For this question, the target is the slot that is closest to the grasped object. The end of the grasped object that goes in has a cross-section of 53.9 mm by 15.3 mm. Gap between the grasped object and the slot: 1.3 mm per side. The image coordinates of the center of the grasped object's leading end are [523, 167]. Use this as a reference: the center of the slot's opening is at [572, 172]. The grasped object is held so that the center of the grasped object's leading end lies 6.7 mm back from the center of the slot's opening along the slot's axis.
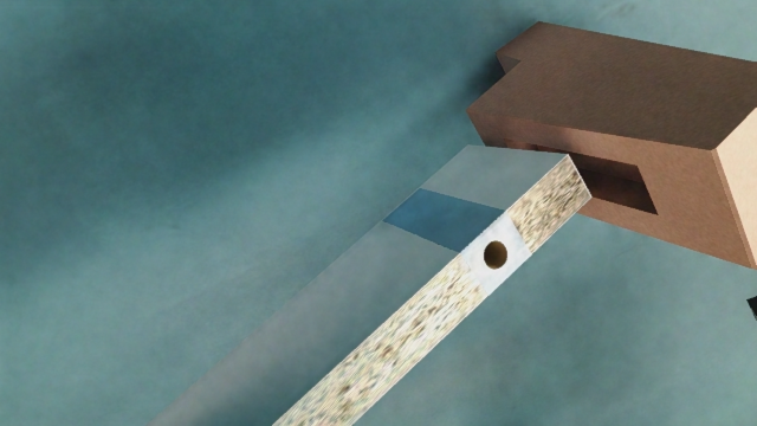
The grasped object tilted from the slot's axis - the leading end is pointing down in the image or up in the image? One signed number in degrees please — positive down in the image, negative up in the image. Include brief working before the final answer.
Leading end at [523, 167]
50 mm back along its center line: [408, 271]
If it were straight, that would be at [409, 272]
The difference has a component of 1.7 px up in the image
At about 3.33 px/mm, that's 1.7 / 3.33 = 0.5 mm
Its rear end leans asin(0.5 / 50) = 1° that way, so its leading end points down in the image
Final answer: 1
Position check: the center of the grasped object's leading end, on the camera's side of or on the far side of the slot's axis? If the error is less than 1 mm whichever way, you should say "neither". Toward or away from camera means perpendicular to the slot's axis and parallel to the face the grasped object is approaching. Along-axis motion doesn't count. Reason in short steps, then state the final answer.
Leading end at [523, 167], slot at [572, 172]
Gap along the axis ≈ 6.7 mm
Pushed straight in, it lands at [537, 154]
Its miss has a component of 11.5 px away from the camera
Scale that way ≈ 1.47 px/mm
Offset = 11.5 / 1.47 = 7.8 mm
Final answer: Far side
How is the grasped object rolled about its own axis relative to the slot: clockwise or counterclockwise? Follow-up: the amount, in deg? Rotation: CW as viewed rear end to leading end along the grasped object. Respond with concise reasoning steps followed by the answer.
Across its leading end, its midline runs from [511, 148] to [534, 186]
Matched to the slot, that would run from [513, 148] to [532, 185]
So it's rolled about 7° counterclockwise
Final answer: Counterclockwise, 7 degrees
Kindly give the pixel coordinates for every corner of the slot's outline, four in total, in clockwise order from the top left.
[502, 137], [637, 165], [658, 215], [524, 178]
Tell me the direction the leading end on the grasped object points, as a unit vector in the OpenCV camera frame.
[0.74, -0.64, 0.20]
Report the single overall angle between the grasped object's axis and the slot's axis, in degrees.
1 degree
